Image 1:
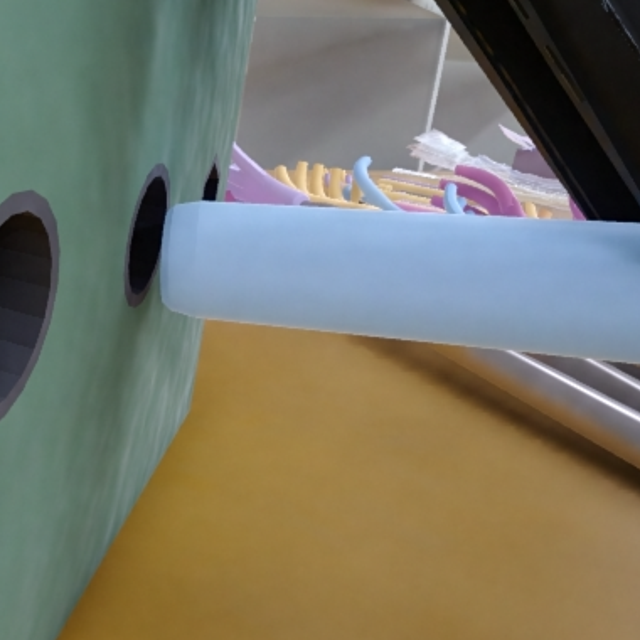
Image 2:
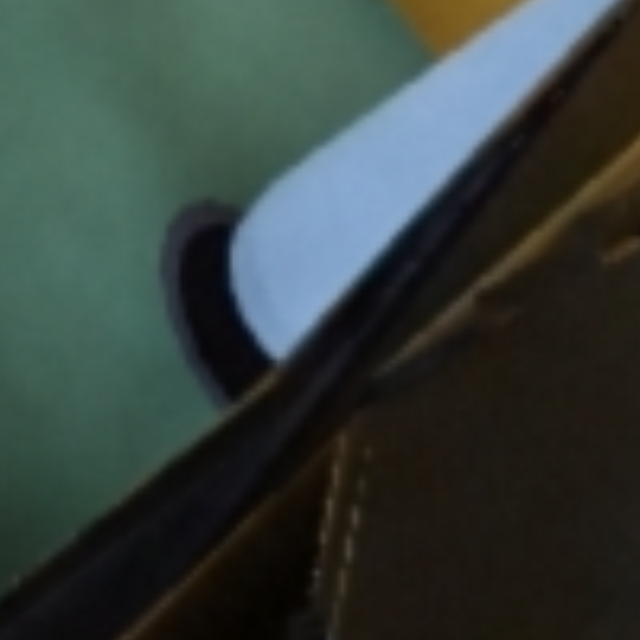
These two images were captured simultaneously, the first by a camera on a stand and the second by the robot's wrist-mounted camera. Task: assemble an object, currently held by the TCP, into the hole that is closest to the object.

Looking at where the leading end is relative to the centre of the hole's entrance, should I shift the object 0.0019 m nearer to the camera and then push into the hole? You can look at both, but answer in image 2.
Not yet. Tilt the object's rear end 4° toward the bottom of the picture and 9° further from the camera, pivoting on its leading end. Then make that move, and slide it straight in.
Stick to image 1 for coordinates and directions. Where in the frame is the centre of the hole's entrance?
(148, 235)
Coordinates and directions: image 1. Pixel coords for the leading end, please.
(165, 256)
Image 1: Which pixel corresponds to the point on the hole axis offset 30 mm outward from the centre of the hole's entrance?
(452, 298)
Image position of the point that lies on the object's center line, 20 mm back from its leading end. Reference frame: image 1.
(361, 271)
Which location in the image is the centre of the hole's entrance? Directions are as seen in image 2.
(260, 332)
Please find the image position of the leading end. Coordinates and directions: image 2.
(301, 303)
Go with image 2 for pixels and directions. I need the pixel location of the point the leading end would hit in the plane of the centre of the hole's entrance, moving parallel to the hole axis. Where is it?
(272, 318)
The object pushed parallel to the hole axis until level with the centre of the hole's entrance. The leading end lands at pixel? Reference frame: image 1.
(145, 252)
